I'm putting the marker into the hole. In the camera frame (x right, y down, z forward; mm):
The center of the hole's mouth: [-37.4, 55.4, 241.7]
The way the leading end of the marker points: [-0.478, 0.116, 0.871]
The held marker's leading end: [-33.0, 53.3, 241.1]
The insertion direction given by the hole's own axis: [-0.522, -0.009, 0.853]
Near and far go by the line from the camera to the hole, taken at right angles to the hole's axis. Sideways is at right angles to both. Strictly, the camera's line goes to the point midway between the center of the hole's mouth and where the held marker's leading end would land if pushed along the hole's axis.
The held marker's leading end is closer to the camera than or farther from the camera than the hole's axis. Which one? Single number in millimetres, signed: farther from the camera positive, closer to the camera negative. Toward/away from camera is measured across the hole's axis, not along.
2
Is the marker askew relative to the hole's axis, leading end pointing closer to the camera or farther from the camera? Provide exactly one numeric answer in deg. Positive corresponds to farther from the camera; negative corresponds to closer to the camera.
6
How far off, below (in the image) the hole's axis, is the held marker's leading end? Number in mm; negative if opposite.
-4
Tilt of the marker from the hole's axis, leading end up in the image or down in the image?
down
